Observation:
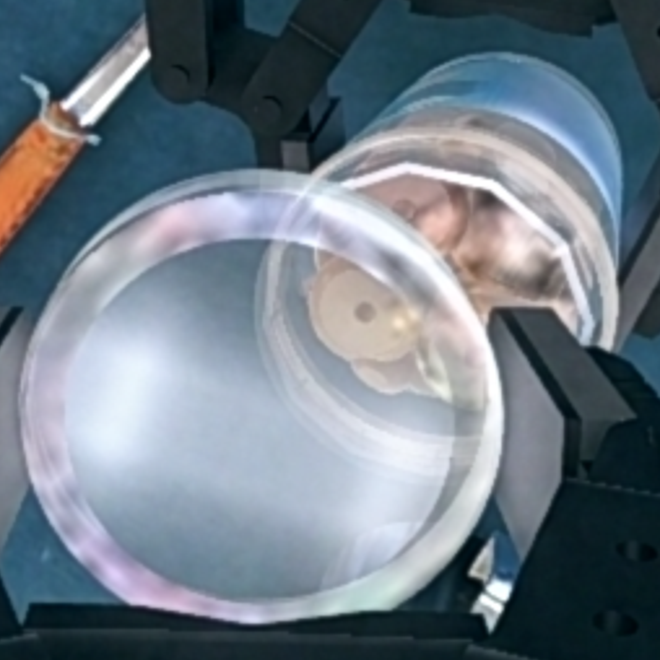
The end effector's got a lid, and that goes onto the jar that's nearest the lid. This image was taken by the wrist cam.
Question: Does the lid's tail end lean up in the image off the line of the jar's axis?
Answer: Yes
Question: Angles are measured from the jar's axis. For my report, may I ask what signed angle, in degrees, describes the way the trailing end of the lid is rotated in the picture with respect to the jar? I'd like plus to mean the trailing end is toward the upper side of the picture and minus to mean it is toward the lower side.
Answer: +2.1°
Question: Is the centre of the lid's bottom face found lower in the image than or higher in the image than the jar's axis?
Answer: Higher
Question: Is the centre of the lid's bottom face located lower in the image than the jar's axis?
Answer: No
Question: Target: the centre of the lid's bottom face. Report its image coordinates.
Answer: [256, 392]
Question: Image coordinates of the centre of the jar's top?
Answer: [414, 324]
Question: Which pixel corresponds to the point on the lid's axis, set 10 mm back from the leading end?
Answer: [255, 422]
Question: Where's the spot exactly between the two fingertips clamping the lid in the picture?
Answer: [256, 391]
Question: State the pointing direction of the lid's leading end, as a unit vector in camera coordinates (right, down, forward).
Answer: [0.10, -0.20, 0.97]
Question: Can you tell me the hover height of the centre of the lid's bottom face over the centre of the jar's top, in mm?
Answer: 41.4 mm
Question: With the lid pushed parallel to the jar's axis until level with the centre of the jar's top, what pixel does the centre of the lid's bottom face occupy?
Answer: [331, 293]
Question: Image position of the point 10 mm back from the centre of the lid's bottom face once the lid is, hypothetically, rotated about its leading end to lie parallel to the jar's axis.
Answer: [233, 423]
